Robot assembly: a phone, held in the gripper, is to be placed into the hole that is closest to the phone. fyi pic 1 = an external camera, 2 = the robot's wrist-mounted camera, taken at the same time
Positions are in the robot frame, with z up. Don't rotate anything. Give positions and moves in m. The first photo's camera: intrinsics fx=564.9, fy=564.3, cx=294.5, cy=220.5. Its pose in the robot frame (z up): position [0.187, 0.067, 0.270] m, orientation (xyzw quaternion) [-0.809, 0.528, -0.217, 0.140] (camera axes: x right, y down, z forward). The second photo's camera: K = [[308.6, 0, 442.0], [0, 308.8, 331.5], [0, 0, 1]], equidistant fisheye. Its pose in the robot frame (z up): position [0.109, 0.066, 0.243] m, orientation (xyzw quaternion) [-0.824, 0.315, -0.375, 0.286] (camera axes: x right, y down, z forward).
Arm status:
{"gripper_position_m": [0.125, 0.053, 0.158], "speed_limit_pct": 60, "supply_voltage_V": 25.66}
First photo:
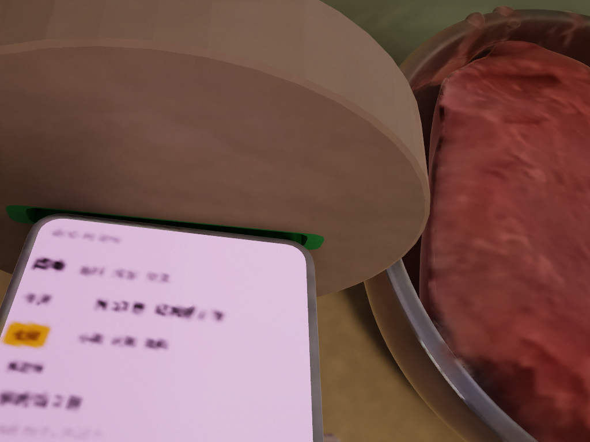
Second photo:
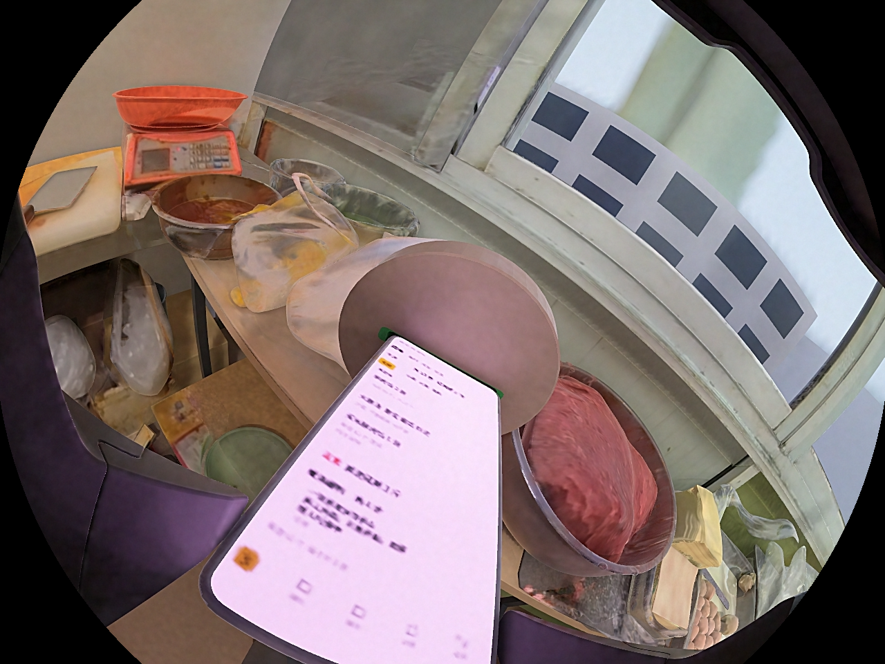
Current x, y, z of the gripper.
[0.125, 0.053, 0.158]

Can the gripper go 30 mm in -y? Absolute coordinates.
[0.125, 0.023, 0.158]
